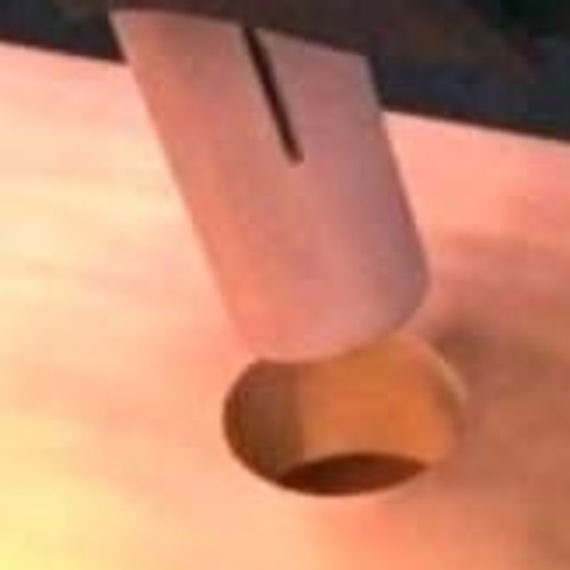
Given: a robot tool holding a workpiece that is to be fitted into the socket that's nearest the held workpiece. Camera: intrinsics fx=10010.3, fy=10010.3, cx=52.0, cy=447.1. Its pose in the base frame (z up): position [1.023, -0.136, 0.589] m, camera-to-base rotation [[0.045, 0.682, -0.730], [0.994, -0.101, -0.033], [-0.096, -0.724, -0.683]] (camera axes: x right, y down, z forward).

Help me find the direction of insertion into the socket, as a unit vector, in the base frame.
[0.00, 0.00, -1.00]

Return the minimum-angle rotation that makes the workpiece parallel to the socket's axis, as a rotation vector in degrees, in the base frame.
[-11, 11, 0]

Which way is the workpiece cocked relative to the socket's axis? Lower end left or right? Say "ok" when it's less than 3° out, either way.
Right

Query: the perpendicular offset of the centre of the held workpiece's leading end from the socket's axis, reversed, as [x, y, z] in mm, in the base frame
[-0.7, -0.1, 0.0]

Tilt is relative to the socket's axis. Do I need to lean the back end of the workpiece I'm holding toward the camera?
Yes.

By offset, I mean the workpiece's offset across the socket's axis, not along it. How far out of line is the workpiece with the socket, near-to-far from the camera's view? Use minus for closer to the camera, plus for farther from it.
-0.7 mm

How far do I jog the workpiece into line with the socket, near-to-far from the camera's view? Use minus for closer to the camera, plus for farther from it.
+0.7 mm

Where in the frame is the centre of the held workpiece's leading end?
x=333, y=305

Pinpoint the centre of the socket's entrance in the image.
x=343, y=411

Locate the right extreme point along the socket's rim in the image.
x=465, y=398

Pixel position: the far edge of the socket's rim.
x=334, y=329

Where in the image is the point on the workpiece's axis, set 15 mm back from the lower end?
x=269, y=120

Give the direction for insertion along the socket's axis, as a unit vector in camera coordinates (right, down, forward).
[0.10, 0.72, 0.68]

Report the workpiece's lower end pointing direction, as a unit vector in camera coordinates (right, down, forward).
[0.30, 0.80, 0.52]

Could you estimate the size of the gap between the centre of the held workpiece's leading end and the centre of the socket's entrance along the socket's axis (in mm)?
10.3

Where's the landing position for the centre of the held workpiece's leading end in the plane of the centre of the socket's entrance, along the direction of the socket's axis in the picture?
x=345, y=418

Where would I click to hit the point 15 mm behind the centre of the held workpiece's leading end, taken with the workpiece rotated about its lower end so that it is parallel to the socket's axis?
x=315, y=137
